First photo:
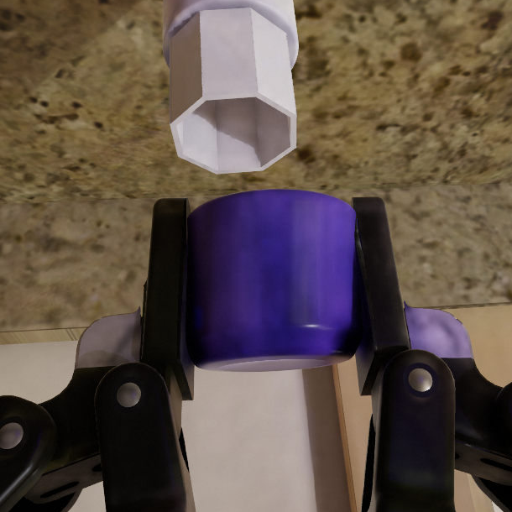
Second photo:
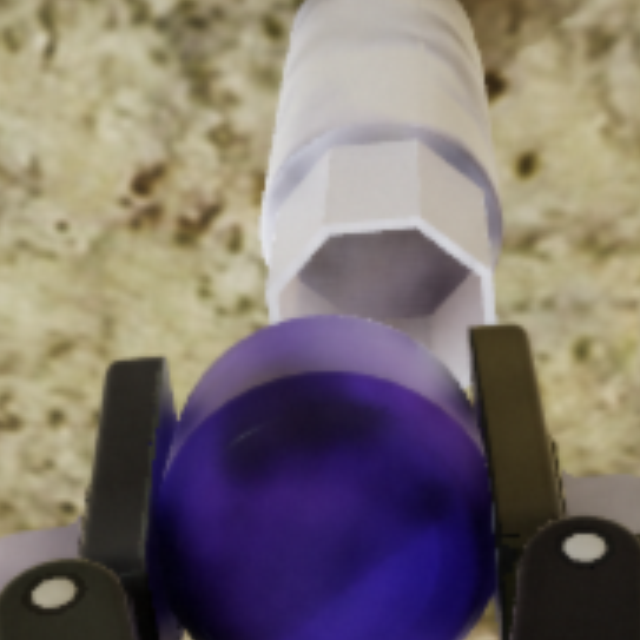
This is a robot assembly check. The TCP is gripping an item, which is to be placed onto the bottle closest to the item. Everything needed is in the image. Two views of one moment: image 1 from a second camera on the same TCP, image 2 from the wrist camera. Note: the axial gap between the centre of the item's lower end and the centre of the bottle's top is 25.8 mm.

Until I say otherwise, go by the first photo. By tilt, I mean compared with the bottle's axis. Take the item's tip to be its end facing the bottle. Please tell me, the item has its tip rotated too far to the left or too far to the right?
Too far to the right.
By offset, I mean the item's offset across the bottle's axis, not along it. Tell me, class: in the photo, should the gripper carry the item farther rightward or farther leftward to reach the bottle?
It should carry it farther leftward.
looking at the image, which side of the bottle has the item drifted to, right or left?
right
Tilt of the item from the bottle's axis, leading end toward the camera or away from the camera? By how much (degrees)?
13° toward
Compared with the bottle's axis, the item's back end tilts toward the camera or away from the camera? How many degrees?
13° away
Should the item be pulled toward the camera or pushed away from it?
pushed
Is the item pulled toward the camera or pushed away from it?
pulled
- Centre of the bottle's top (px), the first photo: [235, 136]
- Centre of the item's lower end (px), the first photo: [271, 216]
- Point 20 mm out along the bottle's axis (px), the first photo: [240, 207]
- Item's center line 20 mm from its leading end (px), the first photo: [275, 309]
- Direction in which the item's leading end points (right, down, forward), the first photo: [-0.05, -0.96, 0.28]
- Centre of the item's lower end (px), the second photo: [329, 459]
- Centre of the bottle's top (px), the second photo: [383, 323]
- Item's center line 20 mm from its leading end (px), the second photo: [325, 517]
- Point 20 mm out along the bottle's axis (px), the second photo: [381, 399]
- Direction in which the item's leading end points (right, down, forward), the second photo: [-0.06, -0.28, 0.96]
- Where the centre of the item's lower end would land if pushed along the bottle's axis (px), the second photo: [336, 356]
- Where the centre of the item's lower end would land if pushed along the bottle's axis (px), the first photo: [263, 123]
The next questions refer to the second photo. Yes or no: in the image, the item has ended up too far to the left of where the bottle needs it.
Yes
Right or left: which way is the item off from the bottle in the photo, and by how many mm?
Left, 6.0 mm
